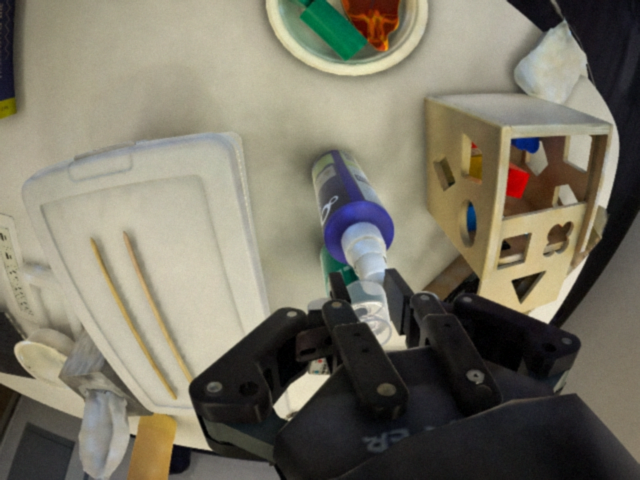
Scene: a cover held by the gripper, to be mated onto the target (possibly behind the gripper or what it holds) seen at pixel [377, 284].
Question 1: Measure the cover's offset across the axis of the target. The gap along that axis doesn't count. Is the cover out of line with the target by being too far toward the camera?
No
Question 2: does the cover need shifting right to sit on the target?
yes
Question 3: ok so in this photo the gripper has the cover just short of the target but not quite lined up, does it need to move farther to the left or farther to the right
farther to the right
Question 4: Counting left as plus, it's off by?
10 mm
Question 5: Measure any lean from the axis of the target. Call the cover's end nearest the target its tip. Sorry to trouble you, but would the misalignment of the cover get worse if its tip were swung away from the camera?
Yes
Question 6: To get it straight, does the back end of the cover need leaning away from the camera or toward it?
Away from the camera
